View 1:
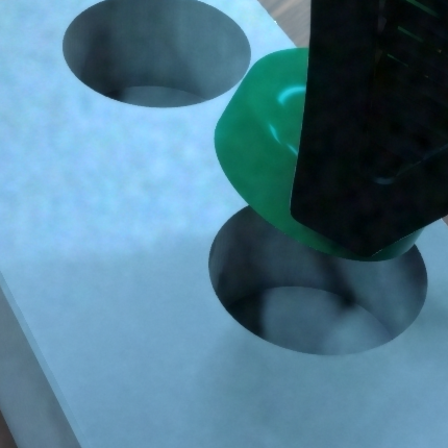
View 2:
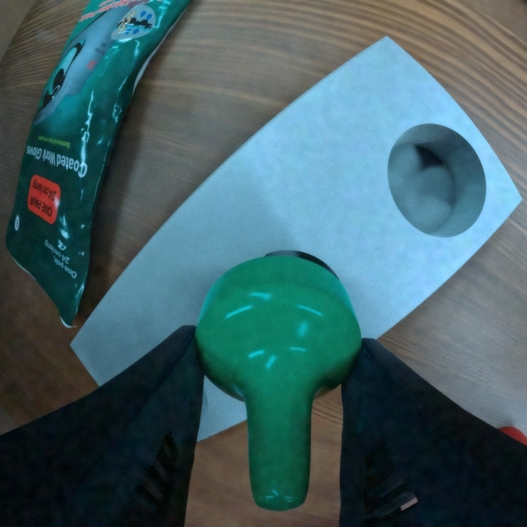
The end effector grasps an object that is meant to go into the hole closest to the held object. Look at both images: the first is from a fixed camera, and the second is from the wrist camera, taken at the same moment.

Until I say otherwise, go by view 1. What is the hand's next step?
Tilt the object's back end 19° to the left and 8° toward the viewer, pivoting on its leading end. Move the object 2.9 mm to the right. Then guide it straight in.
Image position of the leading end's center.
[318, 178]
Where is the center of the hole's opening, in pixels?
[318, 268]
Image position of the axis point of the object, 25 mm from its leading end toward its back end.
[386, 71]
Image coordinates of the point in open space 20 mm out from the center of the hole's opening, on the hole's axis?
[332, 192]
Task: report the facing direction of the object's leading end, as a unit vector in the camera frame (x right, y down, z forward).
[-0.46, 0.72, 0.52]
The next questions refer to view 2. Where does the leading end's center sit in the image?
[277, 323]
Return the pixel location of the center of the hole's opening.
[287, 308]
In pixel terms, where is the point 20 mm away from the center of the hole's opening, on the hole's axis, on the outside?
[279, 329]
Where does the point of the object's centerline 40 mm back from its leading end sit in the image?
[278, 467]
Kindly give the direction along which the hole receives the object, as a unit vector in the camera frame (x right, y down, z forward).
[0.20, -0.14, 0.97]
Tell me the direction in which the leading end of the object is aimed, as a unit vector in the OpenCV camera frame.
[0.03, -0.44, 0.90]
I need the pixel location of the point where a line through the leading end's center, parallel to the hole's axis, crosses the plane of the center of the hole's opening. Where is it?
[286, 300]
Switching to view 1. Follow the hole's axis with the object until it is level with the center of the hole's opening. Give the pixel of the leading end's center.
[303, 266]
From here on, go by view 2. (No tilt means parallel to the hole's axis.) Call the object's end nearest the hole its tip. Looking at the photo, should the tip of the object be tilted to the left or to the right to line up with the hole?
To the right.
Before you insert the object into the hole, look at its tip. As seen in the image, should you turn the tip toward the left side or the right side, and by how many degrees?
The right side, 14 degrees
